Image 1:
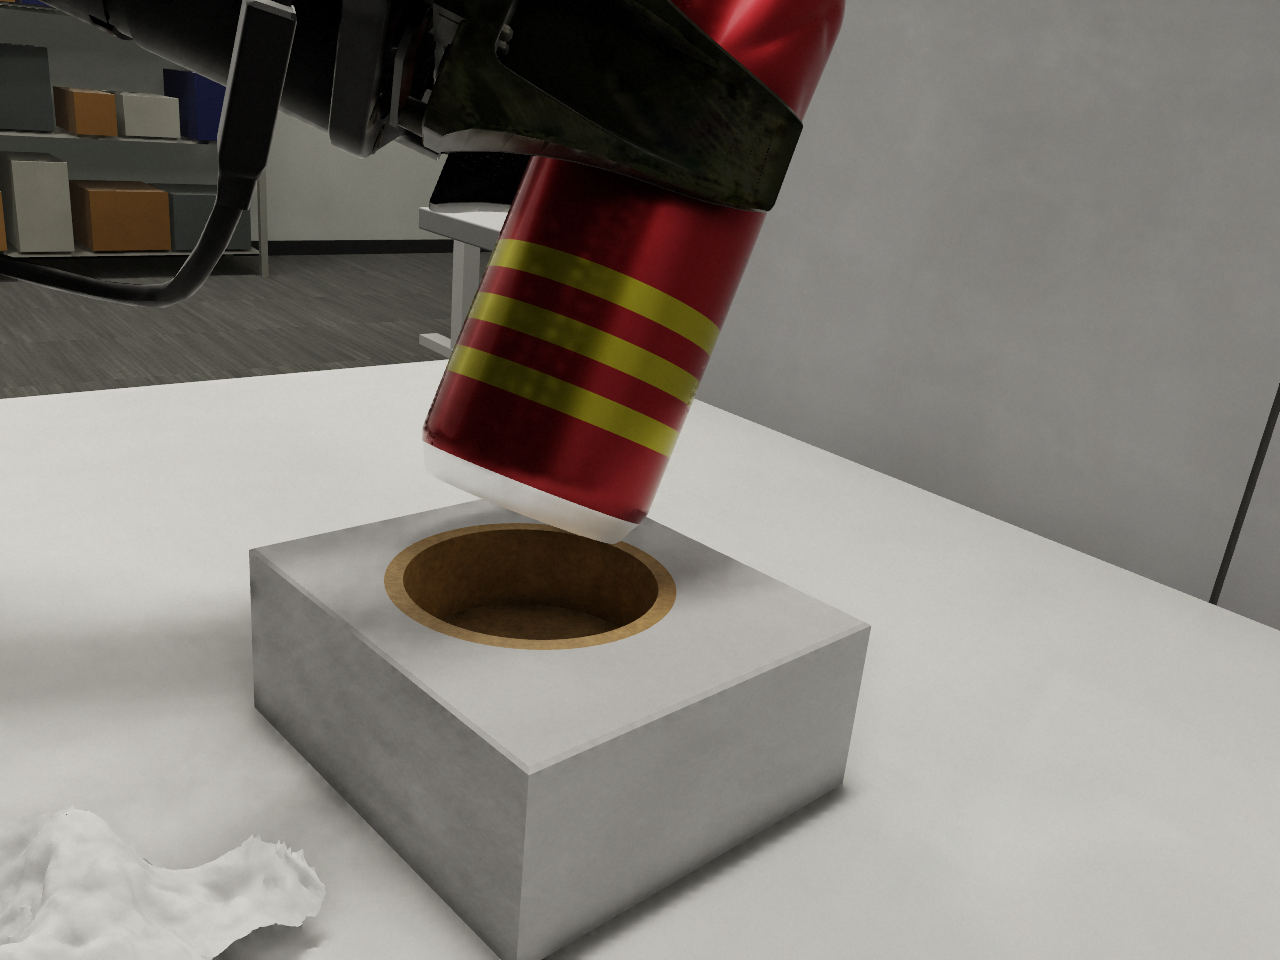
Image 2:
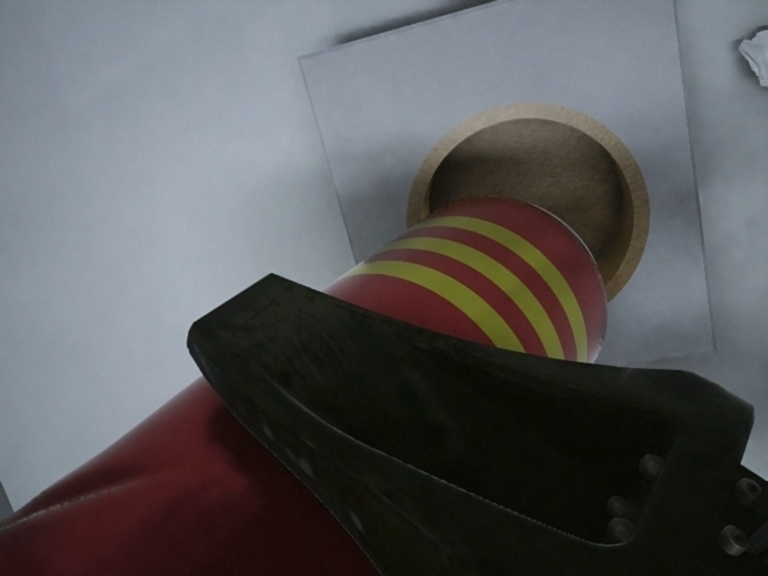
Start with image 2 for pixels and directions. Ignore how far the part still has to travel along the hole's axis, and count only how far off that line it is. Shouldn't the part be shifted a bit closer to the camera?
Yes
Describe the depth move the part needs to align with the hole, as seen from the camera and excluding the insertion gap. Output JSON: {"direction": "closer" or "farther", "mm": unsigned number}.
{"direction": "closer", "mm": 13.0}
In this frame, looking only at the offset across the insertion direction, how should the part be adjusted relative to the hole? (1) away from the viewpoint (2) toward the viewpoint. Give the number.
2
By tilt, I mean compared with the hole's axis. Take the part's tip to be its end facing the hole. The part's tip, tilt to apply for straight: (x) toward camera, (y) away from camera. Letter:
y
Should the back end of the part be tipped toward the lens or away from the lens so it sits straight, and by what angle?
Toward the lens, 7°
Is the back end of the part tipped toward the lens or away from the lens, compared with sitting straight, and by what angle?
Away from the lens, 7°
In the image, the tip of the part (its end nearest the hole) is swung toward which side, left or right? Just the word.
right
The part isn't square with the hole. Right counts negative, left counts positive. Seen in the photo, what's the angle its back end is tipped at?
25°
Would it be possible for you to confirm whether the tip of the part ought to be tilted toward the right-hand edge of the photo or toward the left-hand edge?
It ought to be tilted toward the left-hand edge.
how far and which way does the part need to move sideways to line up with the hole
3.2 mm right
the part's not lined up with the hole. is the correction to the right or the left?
to the right
